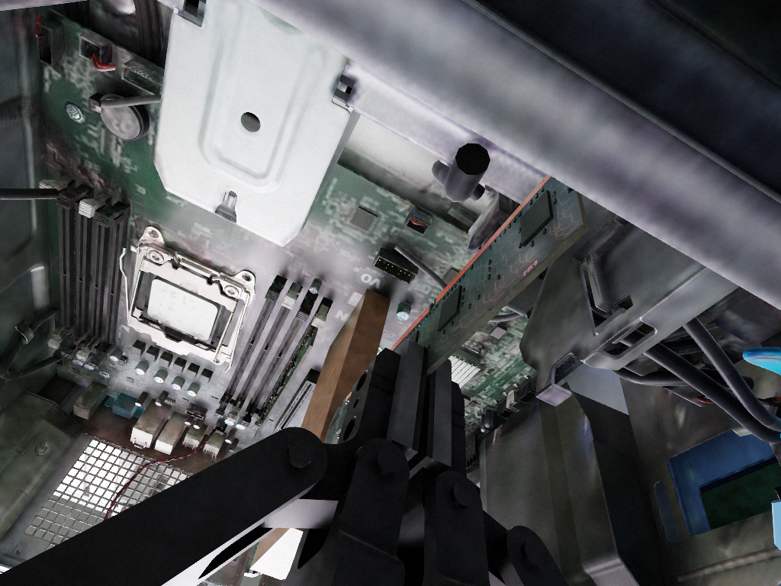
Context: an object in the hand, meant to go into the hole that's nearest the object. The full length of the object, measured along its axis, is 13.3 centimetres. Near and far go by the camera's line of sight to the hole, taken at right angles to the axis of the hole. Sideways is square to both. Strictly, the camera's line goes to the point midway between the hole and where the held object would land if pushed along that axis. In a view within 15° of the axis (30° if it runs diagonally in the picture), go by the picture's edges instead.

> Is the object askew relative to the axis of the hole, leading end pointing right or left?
Left
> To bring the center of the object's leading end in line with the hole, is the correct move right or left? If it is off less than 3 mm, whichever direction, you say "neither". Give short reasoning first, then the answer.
Leading end at [335, 432], hole at [330, 445]
Gap along the axis ≈ 12.8 mm
Pushed straight in, it lands at [324, 445]
Its miss has a component of 4.4 px left
Scale that way ≈ 2.4 px/mm
Offset = 4.4 / 2.4 = 1.8 mm
Answer: neither
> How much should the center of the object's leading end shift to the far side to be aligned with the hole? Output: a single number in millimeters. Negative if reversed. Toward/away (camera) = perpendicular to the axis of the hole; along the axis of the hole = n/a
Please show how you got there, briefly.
Leading end at [335, 432], hole at [330, 445]
Gap along the axis ≈ 12.8 mm
Pushed straight in, it lands at [324, 445]
Its miss has a component of 4.1 px to the near side
Scale that way ≈ 2.15 px/mm
Offset = 4.1 / 2.15 = 1.9 mm
Answer: 1.9
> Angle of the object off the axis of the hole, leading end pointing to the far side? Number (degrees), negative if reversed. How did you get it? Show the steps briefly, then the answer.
If it were straight, the object would be seen about 33° from end-on
It's seen about 32° from end-on
Its rear end leans 33 - 32 = 1° to the near side, so its leading end points to the far side
Answer: 1
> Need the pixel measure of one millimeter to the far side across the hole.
2.1
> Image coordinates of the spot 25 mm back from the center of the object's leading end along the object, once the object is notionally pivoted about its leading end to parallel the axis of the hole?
[360, 402]
